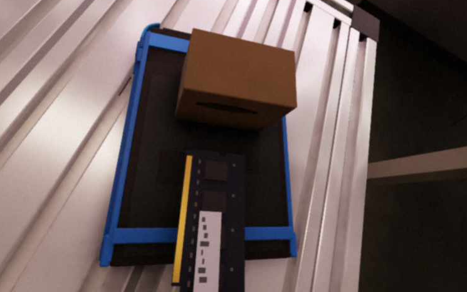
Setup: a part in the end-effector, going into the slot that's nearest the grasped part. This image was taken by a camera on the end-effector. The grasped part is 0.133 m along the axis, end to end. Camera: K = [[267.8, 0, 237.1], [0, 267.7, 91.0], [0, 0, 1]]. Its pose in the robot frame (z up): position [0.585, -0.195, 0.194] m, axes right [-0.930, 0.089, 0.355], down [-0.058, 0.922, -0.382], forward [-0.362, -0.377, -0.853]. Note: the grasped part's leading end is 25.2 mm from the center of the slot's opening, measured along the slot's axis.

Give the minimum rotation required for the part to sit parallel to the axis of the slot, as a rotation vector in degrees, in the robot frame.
[-6, 1, 0]
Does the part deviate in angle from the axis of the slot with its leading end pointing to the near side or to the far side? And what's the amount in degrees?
6 degrees to the far side
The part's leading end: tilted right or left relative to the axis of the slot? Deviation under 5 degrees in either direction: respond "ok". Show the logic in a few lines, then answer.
Leading end at (216, 152)
50 mm back along its center line: (209, 270)
If it were straight, that would be at (206, 268)
The difference has a component of 3.4 px right
At about 2.38 px/mm, that's 3.4 / 2.38 = 1.4 mm
Its rear end leans asin(1.4 / 50) = 2° that way, so its leading end points left
So: ok
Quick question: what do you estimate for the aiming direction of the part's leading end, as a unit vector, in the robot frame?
[-0.15, -0.98, -0.11]
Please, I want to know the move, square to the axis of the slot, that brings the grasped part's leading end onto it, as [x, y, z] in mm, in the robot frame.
[-4.4, 0.7, -0.5]
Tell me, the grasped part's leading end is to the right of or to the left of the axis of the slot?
Left
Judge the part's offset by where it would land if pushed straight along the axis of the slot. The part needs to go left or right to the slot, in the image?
Right
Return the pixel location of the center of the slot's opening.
(227, 108)
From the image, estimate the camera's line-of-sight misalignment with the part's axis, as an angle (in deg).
72
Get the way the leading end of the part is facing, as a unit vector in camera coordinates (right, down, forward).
[0.02, -0.85, 0.52]
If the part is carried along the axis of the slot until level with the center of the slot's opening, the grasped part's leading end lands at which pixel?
(220, 106)
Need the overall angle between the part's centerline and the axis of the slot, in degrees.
6
